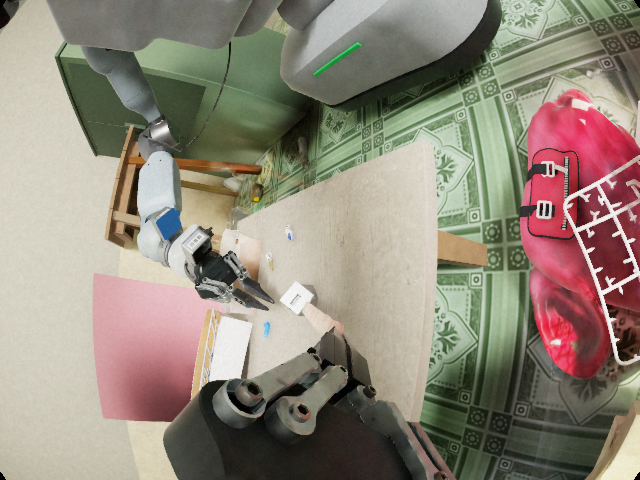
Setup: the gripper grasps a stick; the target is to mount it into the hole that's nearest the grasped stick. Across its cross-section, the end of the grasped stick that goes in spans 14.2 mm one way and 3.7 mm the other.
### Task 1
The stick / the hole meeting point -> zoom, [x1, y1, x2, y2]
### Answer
[240, 250, 340, 350]
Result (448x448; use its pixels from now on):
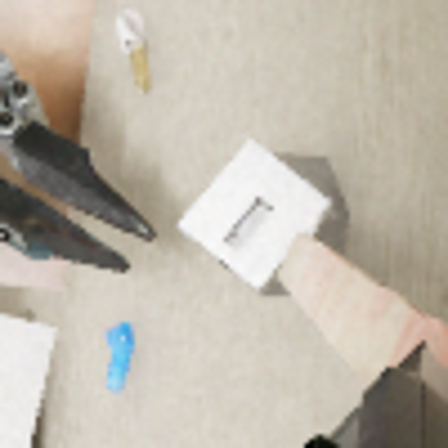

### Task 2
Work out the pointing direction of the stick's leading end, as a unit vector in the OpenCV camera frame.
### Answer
[-0.15, 0.15, 0.98]

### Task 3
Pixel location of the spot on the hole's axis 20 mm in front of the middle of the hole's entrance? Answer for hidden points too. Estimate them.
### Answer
[245, 213]

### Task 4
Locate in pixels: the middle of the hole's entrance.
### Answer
[247, 224]

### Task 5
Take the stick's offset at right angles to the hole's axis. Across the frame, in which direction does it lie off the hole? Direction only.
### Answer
right

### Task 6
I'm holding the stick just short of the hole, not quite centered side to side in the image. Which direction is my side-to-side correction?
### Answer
Leftward.

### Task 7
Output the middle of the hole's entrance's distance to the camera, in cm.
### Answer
33.9 cm

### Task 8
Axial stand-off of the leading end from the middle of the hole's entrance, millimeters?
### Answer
Hard to tell from nearly end-on: probably 0 to 21 mm. A look from the side would settle it.

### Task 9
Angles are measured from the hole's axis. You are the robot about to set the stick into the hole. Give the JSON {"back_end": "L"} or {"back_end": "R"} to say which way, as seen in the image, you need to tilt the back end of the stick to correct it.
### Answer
{"back_end": "L"}

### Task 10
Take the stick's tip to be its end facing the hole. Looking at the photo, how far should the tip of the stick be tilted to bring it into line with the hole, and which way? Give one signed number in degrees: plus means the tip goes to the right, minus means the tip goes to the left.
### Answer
5.6°

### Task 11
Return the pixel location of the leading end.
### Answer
[292, 254]

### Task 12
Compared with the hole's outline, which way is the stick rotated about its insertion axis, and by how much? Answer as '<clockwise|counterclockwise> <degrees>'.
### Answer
counterclockwise 15.5

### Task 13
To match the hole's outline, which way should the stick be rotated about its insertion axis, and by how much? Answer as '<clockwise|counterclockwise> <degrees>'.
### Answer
clockwise 15.5

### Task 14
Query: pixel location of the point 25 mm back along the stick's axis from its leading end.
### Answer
[302, 264]

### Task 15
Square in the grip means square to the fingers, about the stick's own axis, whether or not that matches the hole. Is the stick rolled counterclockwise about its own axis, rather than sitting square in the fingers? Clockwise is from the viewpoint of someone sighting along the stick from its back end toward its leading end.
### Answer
Yes

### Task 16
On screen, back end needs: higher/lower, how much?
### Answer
Higher, 11.6°

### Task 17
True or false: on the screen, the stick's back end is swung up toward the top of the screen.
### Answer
False

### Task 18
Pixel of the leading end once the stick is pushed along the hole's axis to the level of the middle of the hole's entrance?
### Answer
[292, 255]

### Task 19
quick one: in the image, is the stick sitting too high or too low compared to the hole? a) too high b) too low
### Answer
b

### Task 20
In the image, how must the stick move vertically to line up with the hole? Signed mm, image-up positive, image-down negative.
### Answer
+8.6 mm
